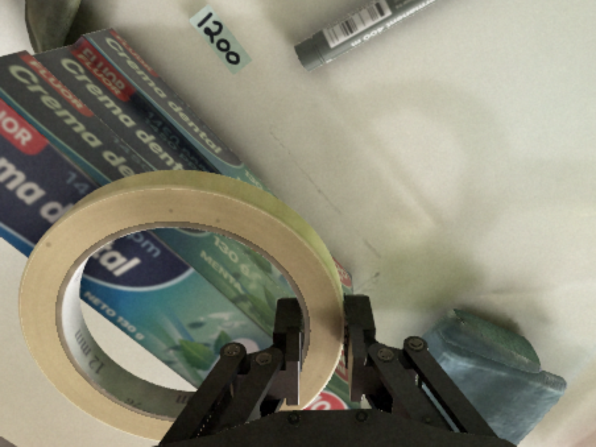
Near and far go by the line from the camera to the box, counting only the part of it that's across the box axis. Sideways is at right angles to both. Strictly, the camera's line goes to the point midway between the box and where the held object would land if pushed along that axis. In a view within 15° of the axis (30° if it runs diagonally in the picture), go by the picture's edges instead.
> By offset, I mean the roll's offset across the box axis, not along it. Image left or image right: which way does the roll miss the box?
Image right
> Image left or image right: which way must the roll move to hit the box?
Image left
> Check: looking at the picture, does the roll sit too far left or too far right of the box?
Too far right
